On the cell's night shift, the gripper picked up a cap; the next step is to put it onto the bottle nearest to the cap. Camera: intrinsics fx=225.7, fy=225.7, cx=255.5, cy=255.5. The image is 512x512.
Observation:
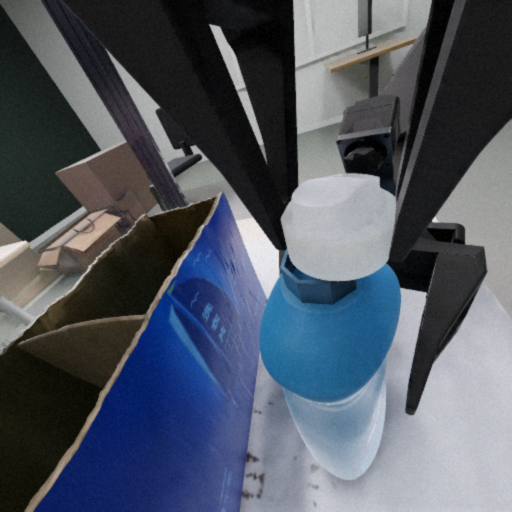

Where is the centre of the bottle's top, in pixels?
[316, 256]

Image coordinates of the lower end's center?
[336, 245]

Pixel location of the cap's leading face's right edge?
[389, 240]

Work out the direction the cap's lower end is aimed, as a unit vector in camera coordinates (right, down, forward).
[0.24, 0.74, 0.63]

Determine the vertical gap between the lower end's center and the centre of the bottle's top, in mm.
4 mm

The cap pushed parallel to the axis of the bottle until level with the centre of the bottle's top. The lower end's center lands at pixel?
[337, 254]

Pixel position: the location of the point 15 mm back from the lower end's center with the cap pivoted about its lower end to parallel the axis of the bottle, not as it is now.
[331, 205]

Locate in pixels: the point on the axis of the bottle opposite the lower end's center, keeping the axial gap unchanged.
[315, 247]

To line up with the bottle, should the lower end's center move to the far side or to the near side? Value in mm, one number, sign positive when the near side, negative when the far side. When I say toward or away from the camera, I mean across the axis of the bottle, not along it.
0

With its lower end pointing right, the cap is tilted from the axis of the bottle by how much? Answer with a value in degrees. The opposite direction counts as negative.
-4

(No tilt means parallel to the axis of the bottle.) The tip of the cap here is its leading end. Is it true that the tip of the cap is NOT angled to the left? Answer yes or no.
no

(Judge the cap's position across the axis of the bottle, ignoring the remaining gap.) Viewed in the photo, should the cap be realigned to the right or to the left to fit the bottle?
Left
